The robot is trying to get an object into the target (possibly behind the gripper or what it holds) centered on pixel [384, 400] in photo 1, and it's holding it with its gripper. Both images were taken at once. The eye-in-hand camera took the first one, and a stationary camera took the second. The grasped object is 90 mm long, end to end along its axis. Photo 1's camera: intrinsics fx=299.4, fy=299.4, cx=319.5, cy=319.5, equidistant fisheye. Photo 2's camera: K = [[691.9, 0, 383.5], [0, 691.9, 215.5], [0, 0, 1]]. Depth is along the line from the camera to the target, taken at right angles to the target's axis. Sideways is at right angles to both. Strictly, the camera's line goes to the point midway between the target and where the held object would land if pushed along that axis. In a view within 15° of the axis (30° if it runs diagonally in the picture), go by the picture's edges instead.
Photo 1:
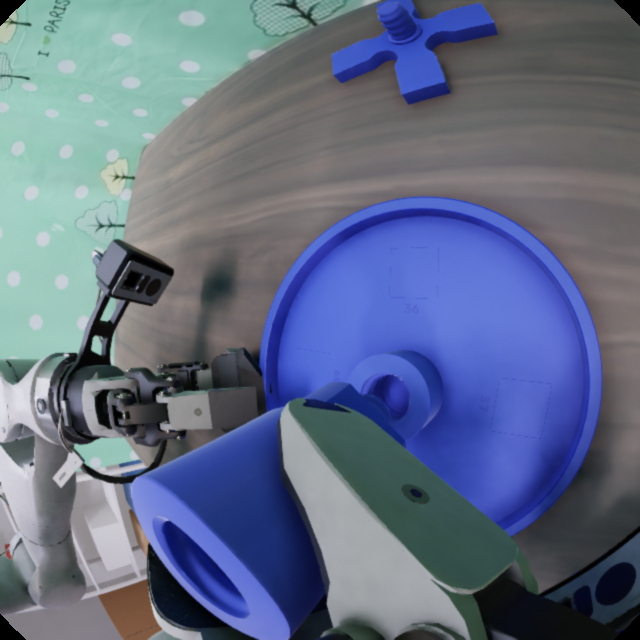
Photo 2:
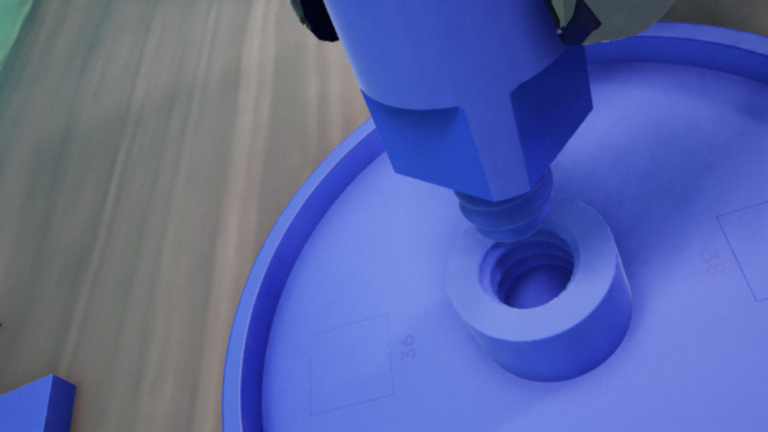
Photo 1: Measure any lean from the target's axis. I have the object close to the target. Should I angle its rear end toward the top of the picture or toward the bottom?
Top

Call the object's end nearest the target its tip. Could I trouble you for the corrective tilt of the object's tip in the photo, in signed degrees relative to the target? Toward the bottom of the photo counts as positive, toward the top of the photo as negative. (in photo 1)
+10°

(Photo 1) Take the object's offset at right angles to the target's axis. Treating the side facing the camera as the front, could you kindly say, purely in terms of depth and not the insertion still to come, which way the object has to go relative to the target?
Toward the back

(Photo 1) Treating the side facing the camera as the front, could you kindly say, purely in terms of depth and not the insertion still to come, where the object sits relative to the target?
In front of it

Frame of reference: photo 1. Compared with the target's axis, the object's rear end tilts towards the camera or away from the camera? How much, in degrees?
Towards, 2 degrees

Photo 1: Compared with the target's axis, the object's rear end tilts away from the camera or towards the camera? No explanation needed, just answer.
Towards
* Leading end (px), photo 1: [369, 412]
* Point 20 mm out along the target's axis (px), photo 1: [363, 410]
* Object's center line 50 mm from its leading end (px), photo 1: [305, 477]
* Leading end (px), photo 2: [511, 217]
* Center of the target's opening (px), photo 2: [527, 263]
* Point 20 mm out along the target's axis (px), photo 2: [504, 219]
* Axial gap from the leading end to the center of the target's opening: 17.7 mm
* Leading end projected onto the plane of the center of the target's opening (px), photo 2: [530, 256]
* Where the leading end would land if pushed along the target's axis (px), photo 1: [387, 403]

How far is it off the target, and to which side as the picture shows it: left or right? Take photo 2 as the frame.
1.5 mm to the right

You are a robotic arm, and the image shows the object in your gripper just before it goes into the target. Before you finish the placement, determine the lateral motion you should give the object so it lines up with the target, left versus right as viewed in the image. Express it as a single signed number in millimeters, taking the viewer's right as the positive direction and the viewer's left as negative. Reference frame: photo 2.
-1.5 mm

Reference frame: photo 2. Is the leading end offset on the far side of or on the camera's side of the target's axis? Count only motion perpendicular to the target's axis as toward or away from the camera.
Far side

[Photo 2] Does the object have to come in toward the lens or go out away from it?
in
